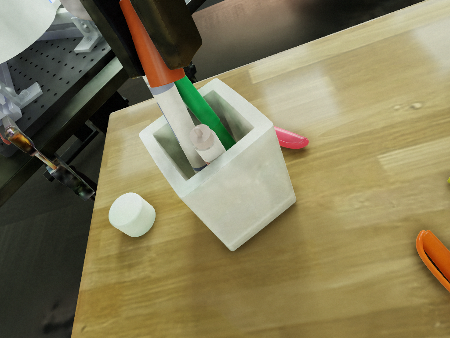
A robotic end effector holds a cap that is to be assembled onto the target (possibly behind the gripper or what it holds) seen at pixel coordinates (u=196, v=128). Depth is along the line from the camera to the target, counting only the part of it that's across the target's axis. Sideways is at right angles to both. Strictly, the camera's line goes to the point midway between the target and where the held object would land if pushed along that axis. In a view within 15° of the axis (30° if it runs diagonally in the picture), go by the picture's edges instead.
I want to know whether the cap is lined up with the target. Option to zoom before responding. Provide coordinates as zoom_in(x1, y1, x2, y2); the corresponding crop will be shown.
zoom_in(100, 30, 220, 150)
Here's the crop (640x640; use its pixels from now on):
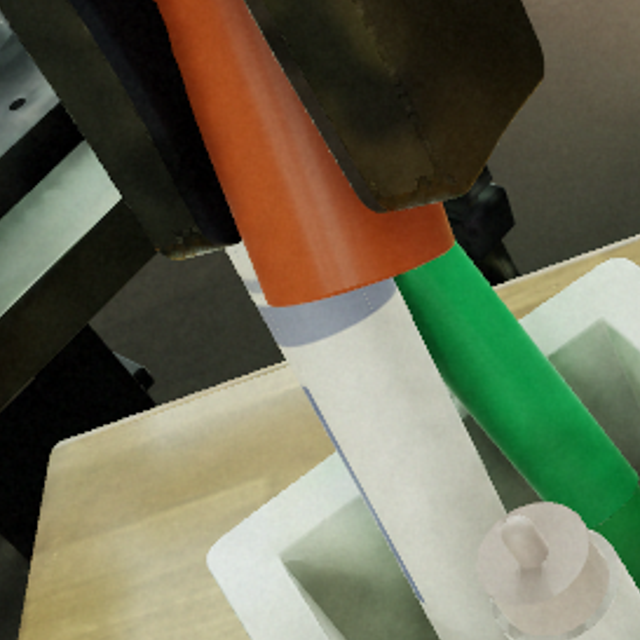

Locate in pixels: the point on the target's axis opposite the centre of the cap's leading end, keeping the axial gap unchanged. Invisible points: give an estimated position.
[357, 274]

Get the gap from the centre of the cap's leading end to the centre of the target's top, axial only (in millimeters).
32

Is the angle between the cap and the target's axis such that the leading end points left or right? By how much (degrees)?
12 deg left

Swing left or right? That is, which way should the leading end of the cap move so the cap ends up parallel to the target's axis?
right

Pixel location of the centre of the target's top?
[512, 522]

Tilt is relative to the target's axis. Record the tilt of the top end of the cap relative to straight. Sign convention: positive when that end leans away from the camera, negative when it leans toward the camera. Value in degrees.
26°

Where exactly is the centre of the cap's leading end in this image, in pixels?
[362, 274]

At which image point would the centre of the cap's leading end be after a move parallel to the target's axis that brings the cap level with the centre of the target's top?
[516, 523]

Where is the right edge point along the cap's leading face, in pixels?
[455, 243]

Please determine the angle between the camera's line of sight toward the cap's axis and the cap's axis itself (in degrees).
83
